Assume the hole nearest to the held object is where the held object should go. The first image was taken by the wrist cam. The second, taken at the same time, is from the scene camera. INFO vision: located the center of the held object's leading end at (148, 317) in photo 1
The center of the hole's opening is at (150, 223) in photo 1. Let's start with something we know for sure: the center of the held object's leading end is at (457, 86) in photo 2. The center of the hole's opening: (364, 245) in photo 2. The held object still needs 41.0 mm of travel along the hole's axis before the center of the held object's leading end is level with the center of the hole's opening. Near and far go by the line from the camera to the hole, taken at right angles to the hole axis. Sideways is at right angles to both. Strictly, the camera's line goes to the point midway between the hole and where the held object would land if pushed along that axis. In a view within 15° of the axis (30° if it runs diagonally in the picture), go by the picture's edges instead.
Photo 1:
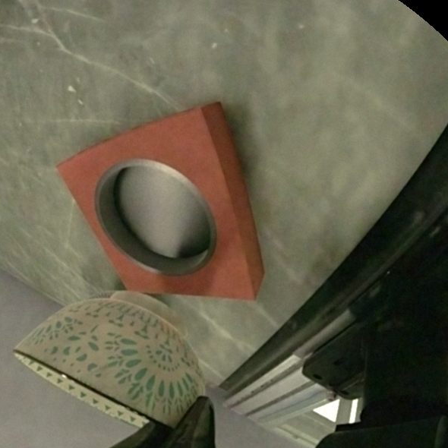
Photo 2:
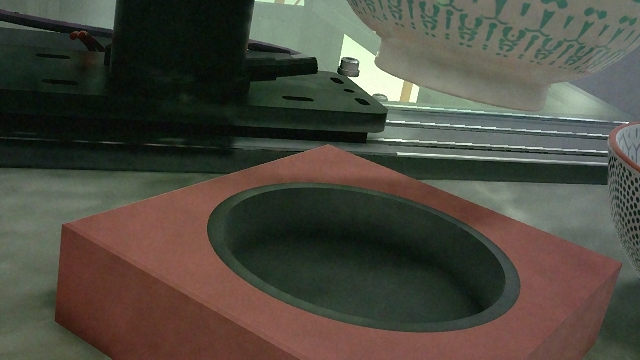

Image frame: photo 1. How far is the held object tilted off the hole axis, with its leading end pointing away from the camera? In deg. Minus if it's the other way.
-4
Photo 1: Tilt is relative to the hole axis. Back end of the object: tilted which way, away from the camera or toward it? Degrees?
Away from the camera, 4°
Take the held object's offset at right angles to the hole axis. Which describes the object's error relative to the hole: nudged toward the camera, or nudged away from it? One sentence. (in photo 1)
It's nudged away from the camera.
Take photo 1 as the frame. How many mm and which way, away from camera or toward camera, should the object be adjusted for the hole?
24.5 mm toward the camera.
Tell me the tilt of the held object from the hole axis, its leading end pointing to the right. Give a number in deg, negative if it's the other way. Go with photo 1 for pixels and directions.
-6
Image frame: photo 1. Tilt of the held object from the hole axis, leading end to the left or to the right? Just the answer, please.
left
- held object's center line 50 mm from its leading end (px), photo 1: (112, 387)
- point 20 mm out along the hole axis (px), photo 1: (133, 241)
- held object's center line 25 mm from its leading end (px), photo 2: (481, 6)
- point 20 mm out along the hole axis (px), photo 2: (378, 180)
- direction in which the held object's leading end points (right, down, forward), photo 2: [-0.24, 0.94, 0.25]
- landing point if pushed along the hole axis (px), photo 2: (427, 207)
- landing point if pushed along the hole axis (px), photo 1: (176, 275)
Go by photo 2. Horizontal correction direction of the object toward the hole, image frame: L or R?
L
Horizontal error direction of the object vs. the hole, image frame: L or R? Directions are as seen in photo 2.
R
